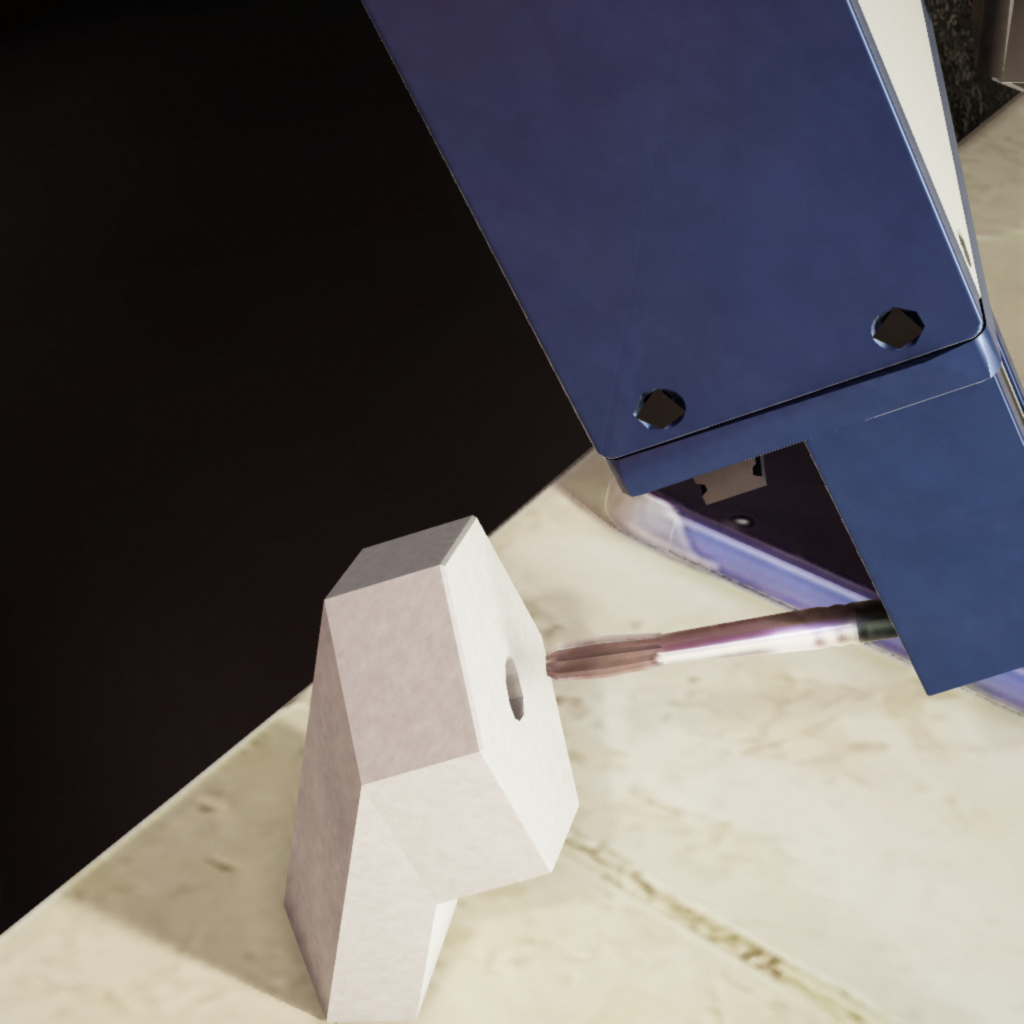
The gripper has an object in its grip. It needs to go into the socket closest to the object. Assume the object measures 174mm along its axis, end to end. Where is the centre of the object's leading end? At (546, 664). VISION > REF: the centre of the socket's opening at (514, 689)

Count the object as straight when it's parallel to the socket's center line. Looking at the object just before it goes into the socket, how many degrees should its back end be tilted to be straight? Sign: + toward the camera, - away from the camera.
+6°

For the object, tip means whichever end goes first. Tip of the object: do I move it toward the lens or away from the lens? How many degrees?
Away from the lens, 6°

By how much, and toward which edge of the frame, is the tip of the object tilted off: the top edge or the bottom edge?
8° toward the top edge

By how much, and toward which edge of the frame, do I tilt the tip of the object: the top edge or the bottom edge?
8° toward the bottom edge

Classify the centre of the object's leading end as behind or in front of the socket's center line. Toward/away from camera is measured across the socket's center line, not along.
behind

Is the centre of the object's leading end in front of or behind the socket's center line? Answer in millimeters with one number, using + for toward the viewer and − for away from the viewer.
-3.4
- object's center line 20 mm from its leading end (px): (682, 645)
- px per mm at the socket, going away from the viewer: 1.7
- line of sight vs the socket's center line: 76°
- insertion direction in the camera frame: [-0.93, 0.28, 0.23]
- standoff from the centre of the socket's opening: 4.8 mm
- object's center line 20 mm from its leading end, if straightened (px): (676, 626)
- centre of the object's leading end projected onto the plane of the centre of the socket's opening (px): (515, 673)
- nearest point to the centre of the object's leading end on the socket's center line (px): (545, 680)
